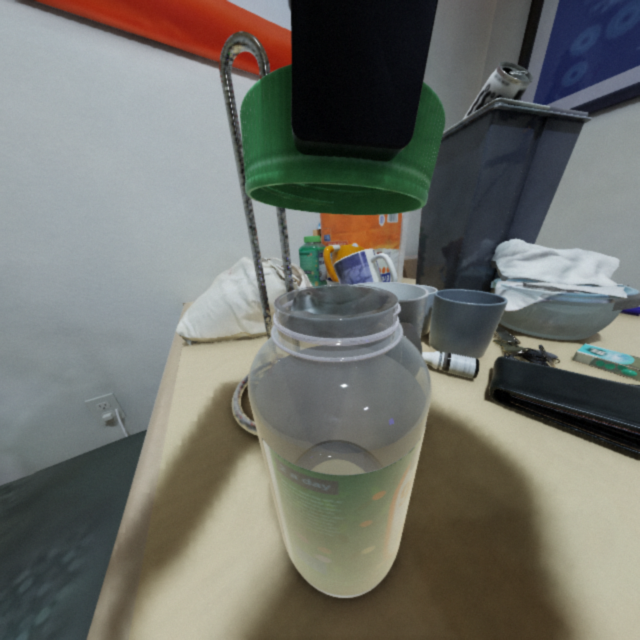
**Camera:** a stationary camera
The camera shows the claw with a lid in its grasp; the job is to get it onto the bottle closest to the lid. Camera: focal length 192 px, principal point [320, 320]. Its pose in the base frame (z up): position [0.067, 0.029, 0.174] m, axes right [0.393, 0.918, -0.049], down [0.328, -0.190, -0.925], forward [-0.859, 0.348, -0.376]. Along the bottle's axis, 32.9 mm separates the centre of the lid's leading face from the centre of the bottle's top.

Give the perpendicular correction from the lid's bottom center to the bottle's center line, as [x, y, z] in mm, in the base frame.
[1.9, -1.7, 0.0]
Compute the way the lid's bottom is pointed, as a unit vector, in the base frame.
[-0.06, -0.09, -0.99]
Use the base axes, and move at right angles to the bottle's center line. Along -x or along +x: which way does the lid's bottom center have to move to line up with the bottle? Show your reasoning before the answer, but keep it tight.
Move right ≈ -0.7 mm, along [0.46, 0.89, 0.00]
Move to the far side ≈ -2.4 mm, along [-0.89, 0.46, 0.00]
x: -0.7 × 0.46 + -2.4 × -0.89 = 1.8 mm
=> +x
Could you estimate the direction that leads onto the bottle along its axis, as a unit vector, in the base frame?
[0.00, 0.00, -1.00]
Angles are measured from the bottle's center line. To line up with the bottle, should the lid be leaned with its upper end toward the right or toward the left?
Its upper end should be leaned toward the left.
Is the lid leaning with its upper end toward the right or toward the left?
Its upper end is leaning toward the right.
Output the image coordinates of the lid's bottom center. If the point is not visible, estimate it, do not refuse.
[334, 204]
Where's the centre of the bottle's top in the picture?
[334, 296]
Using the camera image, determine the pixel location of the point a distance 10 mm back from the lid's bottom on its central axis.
[337, 170]
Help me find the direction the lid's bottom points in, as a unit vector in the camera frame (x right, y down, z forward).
[-0.06, 0.92, 0.40]
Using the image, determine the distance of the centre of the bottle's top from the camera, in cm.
7.9 cm
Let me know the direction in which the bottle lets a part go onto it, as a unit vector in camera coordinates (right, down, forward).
[0.05, 0.93, 0.38]
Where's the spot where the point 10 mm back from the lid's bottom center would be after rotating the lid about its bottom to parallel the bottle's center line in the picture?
[333, 170]
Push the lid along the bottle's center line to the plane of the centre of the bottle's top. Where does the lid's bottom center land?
[335, 295]
